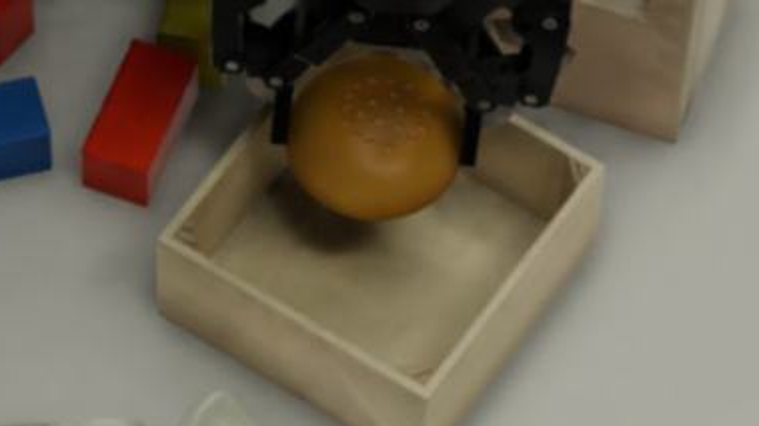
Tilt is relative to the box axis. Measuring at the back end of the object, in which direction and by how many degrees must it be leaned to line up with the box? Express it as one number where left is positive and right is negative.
+3°
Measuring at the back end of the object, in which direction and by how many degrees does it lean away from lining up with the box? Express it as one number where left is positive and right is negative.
-3°
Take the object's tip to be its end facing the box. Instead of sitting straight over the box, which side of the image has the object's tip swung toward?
Left
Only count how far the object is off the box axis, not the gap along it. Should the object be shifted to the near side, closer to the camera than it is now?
Yes
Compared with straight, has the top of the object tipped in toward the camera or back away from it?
It has tipped 3 degrees in toward the camera.
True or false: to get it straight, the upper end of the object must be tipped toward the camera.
False
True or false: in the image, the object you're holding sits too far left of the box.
True
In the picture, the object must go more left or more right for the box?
More right
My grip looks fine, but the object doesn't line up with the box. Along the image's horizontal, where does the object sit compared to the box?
To the left of it.
